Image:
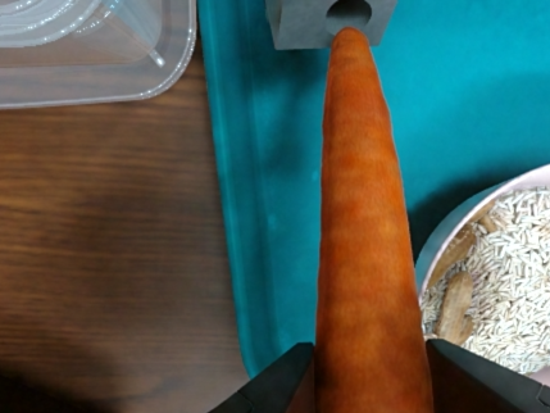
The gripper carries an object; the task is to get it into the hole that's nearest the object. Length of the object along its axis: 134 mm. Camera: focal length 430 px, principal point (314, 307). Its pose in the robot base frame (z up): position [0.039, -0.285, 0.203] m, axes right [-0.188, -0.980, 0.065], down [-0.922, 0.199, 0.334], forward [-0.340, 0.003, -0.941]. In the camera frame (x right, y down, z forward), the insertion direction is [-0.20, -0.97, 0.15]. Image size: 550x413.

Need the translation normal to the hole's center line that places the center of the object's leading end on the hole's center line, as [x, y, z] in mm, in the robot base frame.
[1.2, -0.2, 2.2]
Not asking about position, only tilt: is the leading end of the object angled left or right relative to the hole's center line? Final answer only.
Right
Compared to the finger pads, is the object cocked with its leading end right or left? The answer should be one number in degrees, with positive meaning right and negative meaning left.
-1
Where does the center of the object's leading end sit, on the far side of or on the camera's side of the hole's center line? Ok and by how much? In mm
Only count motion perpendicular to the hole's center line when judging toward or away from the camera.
Far side, 2.4 mm
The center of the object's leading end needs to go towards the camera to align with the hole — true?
Yes
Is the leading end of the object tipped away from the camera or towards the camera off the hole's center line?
Away
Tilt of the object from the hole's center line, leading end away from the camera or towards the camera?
Away
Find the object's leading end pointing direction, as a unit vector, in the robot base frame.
[0.86, -0.16, -0.48]
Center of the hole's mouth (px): (348, 16)
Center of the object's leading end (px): (348, 30)
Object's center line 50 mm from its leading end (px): (358, 196)
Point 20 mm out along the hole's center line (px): (363, 80)
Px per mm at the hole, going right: 3.7
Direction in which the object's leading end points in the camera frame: [-0.04, -0.99, 0.16]
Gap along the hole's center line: 2.1 mm
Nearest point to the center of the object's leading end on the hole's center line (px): (349, 23)
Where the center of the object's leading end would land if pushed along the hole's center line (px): (347, 24)
